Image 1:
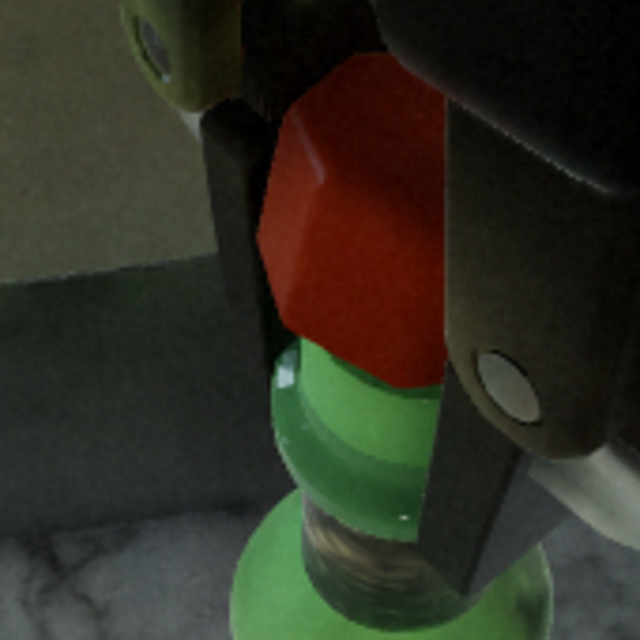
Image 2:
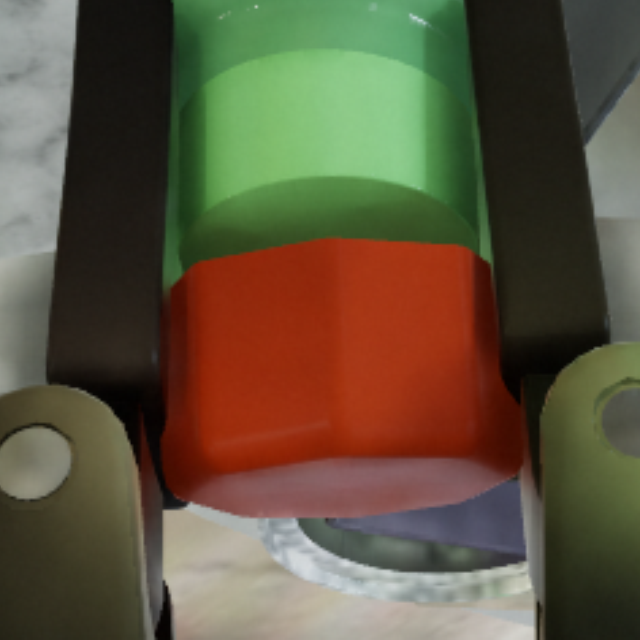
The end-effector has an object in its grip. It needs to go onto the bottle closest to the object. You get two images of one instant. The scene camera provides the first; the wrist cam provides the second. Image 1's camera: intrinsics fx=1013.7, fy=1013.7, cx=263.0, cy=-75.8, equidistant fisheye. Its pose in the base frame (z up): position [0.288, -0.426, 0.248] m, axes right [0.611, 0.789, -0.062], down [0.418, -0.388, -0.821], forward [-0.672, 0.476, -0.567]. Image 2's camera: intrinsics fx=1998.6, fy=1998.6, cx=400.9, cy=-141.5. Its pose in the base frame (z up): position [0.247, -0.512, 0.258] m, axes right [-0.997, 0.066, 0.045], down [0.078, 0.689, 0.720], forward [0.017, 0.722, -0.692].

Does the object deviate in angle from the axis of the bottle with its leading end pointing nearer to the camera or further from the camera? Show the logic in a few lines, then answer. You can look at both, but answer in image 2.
If it were straight, the object would be seen about 58° from end-on
It's seen about 74° from end-on
Its back end leans 74 - 58 = 16° further from the camera, so its leading end points nearer to the camera
Final answer: Nearer

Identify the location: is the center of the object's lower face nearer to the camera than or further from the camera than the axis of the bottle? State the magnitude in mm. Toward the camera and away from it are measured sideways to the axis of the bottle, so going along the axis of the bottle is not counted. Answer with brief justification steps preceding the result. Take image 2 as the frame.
Image 2: leading end at [335, 289], bottle at [328, 263]
Image 1: leading end at [410, 269], bottle at [435, 284]
Let g be the gap along the axis, d the offset away from image 2's camera, and s the offset to the right in image 2
s ≈ 0.4 mm
In image 2 it looks 1.8 mm out along the axis: 0.84 g + 0.54 d = 1.8
In image 1 it looks -2.0 mm across the axis (right is positive): 0.71 d - 0.7 s = -2.0
Solving: g = 3.7 mm, d = -2.4 mm
Final answer: Nearer, 2.4 mm

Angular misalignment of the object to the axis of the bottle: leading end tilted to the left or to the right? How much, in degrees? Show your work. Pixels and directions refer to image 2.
Leading end at [335, 289]
10 mm back along its center line: [343, 436]
If it were straight, that would be at [338, 421]
The difference has a component of 4.3 px to the right
At about 15.07 px/mm, that's 4.3 / 15.07 = 0.3 mm
Its back end leans asin(0.3 / 10) = 2° that way, so its leading end points to the left
Final answer: Left, 2°
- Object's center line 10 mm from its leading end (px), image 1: [443, 171]
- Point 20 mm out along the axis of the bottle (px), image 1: [452, 113]
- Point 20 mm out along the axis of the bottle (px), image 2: [334, 530]
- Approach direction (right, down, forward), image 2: [-0.04, -0.72, 0.69]
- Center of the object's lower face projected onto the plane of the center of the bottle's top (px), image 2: [334, 244]
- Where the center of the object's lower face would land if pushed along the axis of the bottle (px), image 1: [408, 296]
